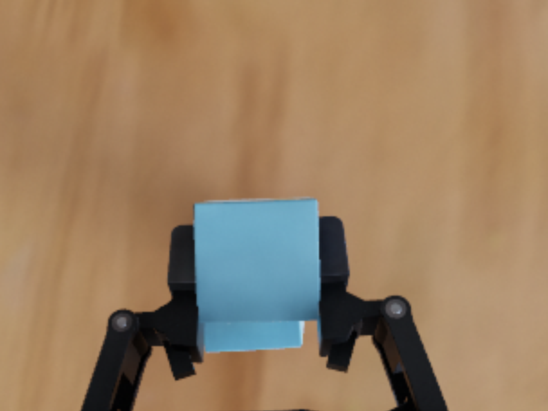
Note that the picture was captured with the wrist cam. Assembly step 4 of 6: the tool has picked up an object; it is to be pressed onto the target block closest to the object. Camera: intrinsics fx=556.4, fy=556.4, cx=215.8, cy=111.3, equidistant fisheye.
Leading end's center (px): (260, 249)
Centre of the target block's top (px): (248, 303)
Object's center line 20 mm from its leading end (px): (258, 257)
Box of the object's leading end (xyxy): [207, 196, 312, 299]

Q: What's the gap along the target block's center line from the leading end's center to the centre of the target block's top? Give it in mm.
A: Hard to tell from nearly end-on: about 0 to 14 mm. A look from the side would help.
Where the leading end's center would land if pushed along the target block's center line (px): (261, 248)
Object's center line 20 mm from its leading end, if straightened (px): (252, 257)

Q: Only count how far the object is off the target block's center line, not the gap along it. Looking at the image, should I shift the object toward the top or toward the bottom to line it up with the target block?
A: Shift it toward the bottom of the image.

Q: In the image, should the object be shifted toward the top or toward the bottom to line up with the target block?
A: Toward the bottom

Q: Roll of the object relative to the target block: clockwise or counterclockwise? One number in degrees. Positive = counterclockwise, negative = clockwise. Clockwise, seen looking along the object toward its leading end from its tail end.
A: -4

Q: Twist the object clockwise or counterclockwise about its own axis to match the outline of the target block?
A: Counterclockwise

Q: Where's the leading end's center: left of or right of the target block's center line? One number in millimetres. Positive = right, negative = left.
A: 3.8

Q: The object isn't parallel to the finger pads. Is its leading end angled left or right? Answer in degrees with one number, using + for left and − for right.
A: 0

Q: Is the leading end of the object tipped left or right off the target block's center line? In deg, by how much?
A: 4 deg left
